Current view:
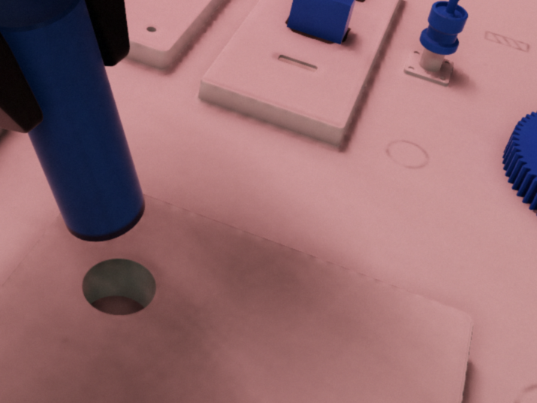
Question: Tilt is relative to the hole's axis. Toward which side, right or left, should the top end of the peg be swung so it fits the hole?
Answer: right
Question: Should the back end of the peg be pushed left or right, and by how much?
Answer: Right, 16.2°
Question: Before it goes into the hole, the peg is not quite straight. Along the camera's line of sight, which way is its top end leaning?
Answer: Toward the camera
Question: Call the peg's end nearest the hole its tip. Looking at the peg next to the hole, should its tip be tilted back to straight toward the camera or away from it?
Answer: Its tip should be tilted back toward the camera.
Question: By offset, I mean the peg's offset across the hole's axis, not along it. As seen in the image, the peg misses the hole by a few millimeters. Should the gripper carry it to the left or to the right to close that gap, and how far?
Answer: To the right, 4.3 mm
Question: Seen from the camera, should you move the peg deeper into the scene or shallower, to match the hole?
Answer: Deeper
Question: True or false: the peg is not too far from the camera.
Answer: True
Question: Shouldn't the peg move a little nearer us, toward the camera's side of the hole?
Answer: No
